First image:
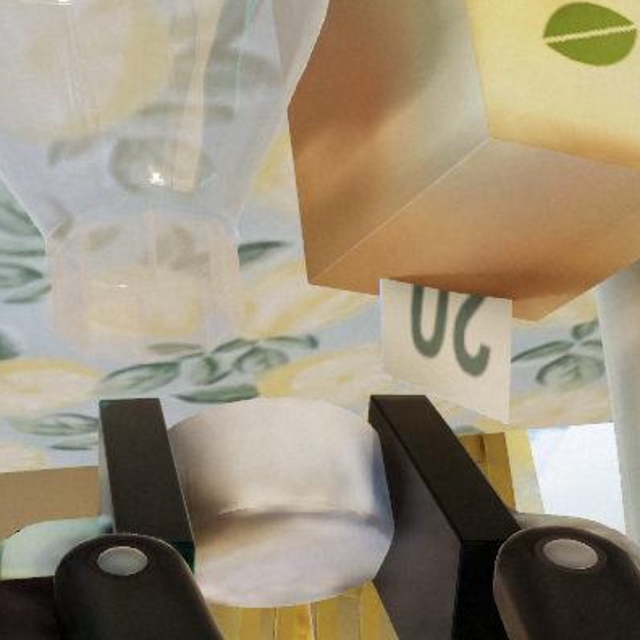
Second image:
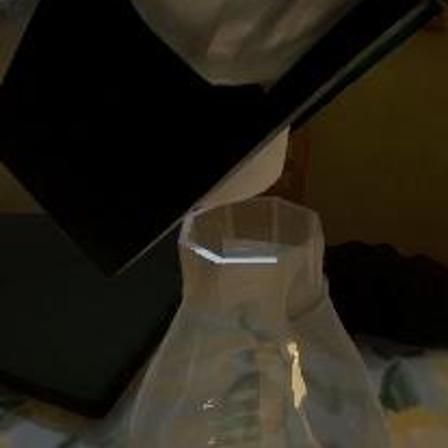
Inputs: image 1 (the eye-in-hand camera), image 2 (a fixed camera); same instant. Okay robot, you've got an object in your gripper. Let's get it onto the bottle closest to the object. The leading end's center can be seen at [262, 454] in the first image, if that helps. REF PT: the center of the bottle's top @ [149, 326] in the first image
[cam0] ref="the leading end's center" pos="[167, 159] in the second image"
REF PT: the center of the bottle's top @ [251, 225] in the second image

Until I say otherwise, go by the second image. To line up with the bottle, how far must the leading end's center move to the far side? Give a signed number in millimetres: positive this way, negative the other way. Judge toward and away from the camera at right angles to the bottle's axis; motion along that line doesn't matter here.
8.6

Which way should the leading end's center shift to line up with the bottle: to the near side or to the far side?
Far side

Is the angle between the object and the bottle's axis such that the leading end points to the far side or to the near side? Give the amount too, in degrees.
Far side, 3°

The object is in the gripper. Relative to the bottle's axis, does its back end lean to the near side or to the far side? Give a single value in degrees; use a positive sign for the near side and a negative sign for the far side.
3

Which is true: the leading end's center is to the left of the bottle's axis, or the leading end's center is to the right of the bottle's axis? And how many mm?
Left, 10.6 mm

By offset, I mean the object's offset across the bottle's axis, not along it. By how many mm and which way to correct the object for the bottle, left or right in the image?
10.6 mm right

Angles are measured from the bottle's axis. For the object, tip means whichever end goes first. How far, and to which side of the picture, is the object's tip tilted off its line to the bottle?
10° to the left
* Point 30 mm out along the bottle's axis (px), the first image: [171, 571]
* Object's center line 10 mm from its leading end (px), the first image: [271, 530]
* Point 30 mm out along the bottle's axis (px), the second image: [237, 28]
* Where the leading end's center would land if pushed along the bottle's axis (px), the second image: [181, 260]
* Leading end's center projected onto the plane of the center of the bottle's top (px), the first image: [248, 338]

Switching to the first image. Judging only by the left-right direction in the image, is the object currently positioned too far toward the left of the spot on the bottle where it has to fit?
No
